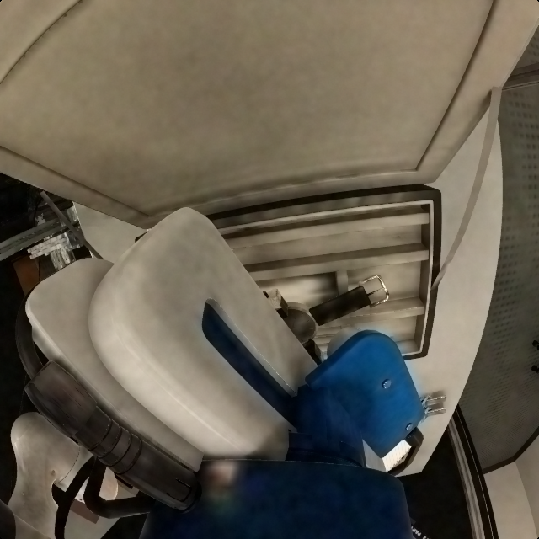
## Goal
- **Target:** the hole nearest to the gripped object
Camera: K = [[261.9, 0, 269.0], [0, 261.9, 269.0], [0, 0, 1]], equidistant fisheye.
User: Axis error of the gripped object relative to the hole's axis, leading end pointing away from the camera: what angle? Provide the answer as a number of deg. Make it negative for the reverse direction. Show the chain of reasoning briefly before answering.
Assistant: If it were straight, the gripped object would be seen about 36° from end-on
It's seen about 37° from end-on
Its back end leans 37 - 36 = 1° farther from the camera, so its leading end points closer to the camera
So: -1
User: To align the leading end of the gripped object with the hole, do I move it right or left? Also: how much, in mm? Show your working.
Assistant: Leading end at (294, 320), hole at (296, 300)
Gap along the axis ≈ 31.3 mm
Pushed straight in, it lands at (296, 298)
Its miss has a component of 0.5 px left
Scale that way ≈ 1.22 px/mm
Offset = 0.5 / 1.22 = 0.4 mm
So: 0.4 mm right
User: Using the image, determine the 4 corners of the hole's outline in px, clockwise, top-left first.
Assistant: (250, 281), (336, 271), (340, 318), (262, 325)
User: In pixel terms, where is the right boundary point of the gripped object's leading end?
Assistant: (317, 323)
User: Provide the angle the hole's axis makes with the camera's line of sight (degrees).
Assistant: 32
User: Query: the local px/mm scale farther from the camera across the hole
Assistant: 1.0
